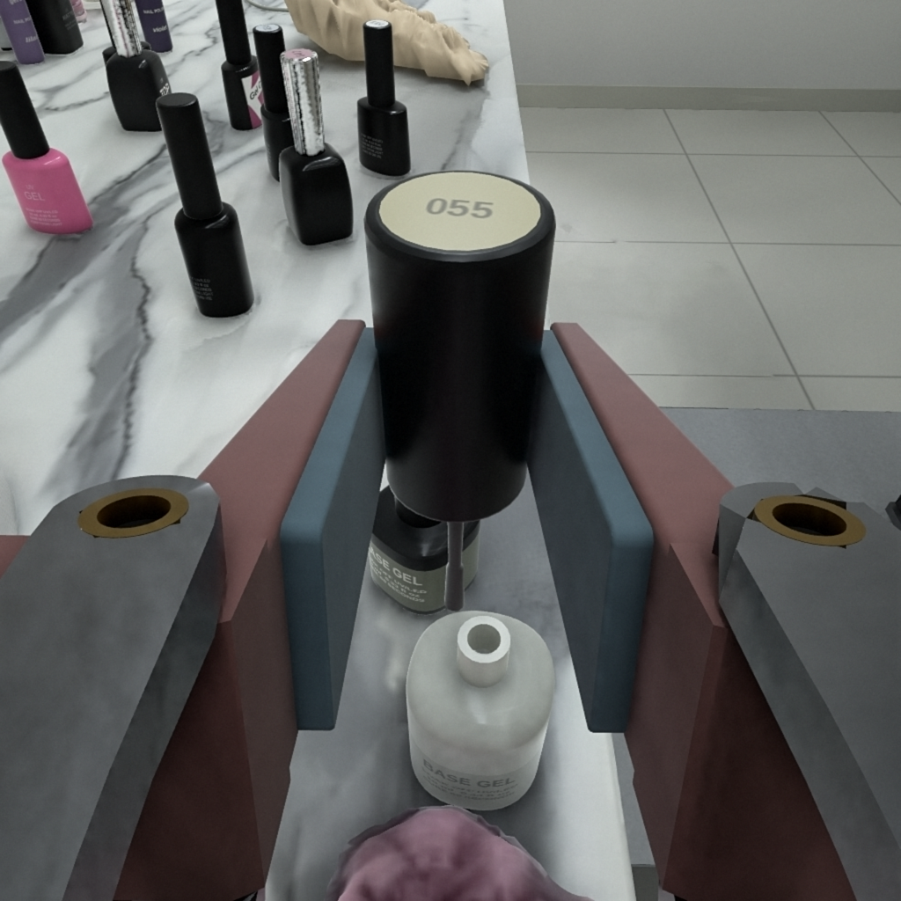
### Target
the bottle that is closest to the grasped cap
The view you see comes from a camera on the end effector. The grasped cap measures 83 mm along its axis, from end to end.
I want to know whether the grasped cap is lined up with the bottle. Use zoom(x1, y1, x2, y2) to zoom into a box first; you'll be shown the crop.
zoom(360, 480, 550, 670)
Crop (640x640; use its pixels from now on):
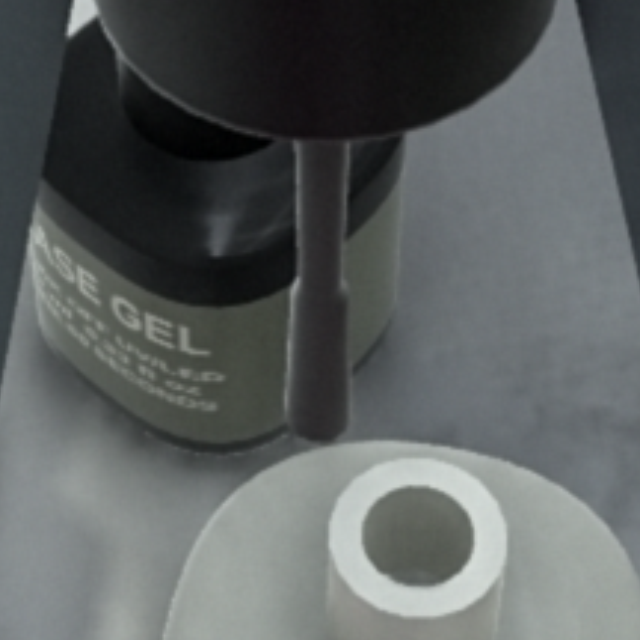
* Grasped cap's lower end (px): (318, 412)
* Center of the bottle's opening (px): (418, 535)
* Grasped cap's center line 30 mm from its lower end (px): (323, 78)
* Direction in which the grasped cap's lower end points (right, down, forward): [0.00, 0.70, 0.71]
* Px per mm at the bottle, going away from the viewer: 14.3
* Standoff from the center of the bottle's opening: 14.4 mm
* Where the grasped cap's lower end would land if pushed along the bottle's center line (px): (315, 540)
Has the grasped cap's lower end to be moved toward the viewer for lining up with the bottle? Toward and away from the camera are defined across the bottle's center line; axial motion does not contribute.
No
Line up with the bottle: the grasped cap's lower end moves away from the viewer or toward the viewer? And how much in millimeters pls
Away, 0.8 mm
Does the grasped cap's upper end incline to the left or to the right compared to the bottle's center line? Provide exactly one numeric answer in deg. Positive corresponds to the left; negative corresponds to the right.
0.3
